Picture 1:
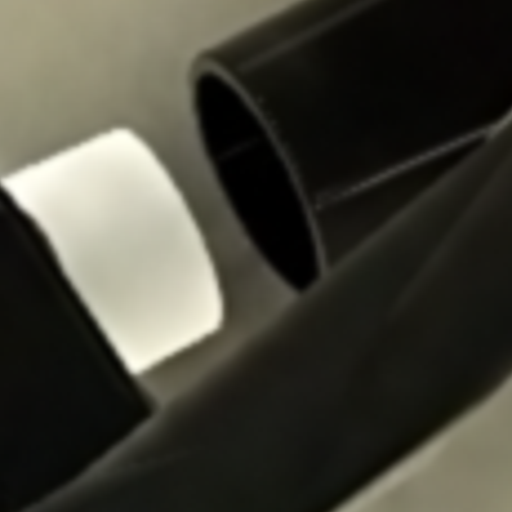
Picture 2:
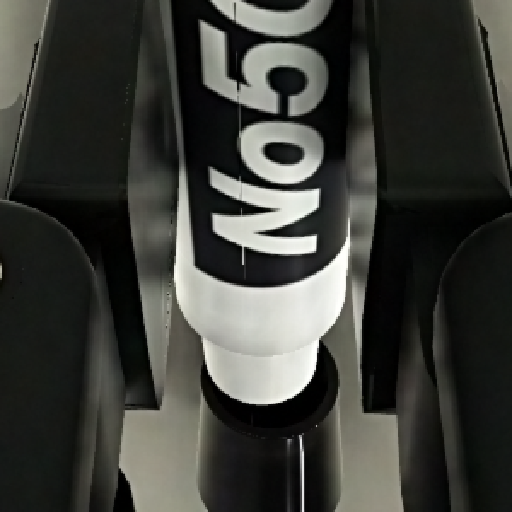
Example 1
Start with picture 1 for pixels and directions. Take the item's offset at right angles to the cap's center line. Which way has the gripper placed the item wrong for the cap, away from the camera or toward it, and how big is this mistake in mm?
Toward the camera, 1.8 mm.
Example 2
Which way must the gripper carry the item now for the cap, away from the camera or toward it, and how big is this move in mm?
Away from the camera, 1.8 mm.
